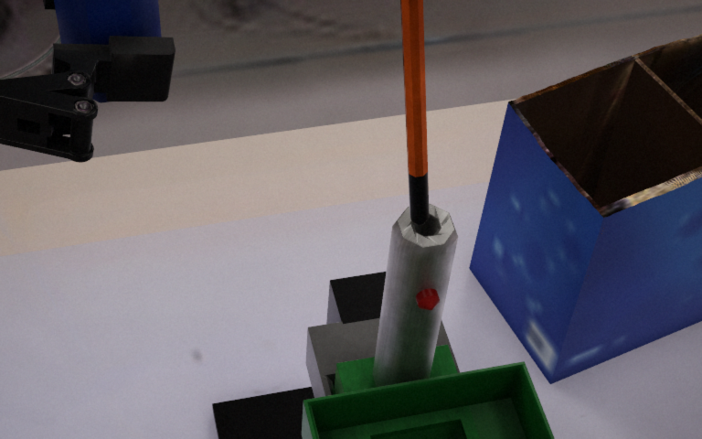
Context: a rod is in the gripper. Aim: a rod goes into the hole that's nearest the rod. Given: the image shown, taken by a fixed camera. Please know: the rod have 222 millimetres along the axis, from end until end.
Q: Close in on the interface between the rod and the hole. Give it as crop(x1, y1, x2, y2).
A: crop(360, 160, 460, 260)
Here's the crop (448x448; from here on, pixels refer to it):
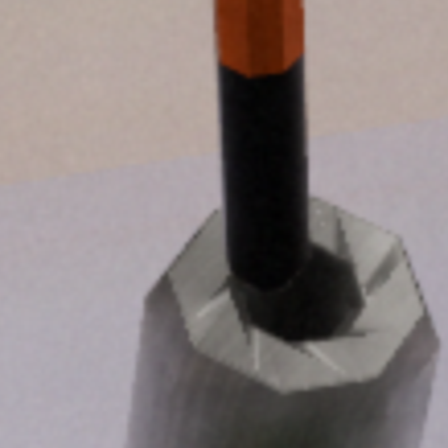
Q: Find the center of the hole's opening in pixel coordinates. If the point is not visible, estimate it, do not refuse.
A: [297, 291]
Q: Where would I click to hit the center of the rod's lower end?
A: [268, 277]
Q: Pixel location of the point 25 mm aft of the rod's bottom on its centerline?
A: [260, 68]
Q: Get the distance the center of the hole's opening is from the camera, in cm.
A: 45.8 cm
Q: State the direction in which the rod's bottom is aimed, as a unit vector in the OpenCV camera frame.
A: [0.07, 0.69, 0.72]
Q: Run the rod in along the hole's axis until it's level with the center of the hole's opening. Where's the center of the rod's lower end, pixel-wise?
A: [265, 294]
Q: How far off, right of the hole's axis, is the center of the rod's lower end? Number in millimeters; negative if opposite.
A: -3
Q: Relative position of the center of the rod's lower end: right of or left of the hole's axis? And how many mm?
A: Left, 3 mm
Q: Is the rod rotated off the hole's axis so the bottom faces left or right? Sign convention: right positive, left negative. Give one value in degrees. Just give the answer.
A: 8
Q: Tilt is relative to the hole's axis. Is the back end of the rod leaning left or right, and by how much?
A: Left, 8°
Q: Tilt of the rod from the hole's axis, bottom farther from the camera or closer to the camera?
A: Closer
